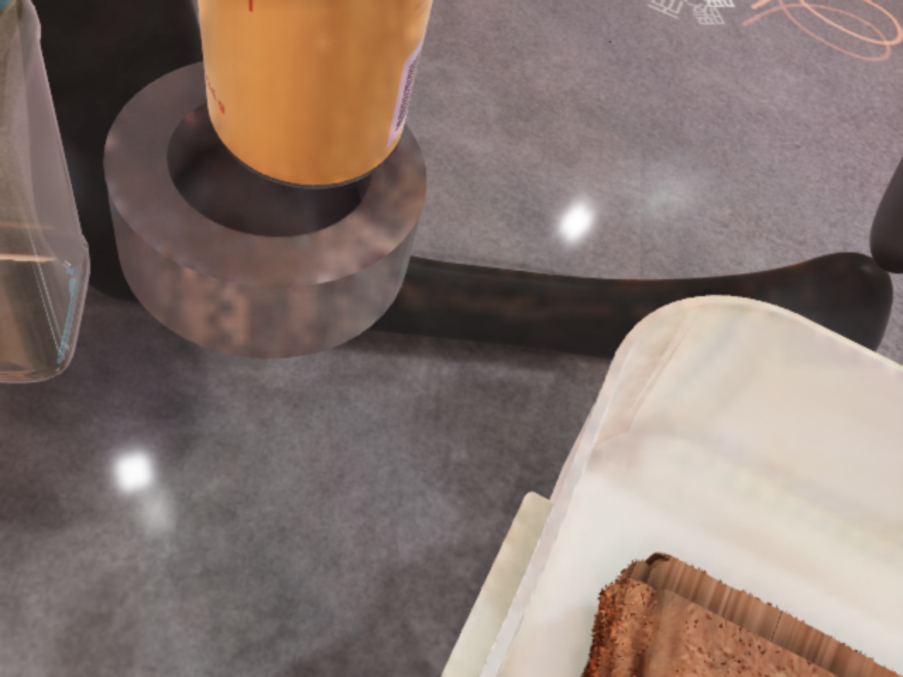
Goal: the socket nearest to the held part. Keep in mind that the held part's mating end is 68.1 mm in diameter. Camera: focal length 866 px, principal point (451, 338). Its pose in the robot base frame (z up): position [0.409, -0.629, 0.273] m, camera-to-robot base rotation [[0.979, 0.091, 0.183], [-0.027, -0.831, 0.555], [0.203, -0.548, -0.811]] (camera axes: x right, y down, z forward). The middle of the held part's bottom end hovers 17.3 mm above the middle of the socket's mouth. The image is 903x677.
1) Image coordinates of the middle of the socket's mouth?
(272, 159)
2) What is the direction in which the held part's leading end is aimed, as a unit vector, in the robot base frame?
[0.01, 0.17, -0.99]
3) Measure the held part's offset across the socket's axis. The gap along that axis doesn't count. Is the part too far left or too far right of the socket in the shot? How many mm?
Right, 11 mm
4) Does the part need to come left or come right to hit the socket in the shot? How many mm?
Left, 11 mm
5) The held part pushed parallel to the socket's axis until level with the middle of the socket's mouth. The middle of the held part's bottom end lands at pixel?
(305, 143)
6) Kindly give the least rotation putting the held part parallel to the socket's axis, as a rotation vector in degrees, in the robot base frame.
[-10, 1, 0]
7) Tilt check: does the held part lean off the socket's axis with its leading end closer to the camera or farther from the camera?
Farther
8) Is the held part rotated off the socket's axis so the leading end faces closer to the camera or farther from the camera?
Farther
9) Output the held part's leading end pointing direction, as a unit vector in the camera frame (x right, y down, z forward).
[-0.19, 0.40, 0.90]
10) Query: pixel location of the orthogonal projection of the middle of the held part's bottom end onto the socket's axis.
(273, 123)
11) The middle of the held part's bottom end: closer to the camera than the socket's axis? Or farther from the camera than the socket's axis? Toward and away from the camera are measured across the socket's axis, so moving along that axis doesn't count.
Farther
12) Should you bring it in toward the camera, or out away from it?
In toward the camera
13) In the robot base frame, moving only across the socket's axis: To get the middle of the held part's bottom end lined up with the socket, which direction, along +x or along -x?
-x
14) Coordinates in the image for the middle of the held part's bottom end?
(308, 107)
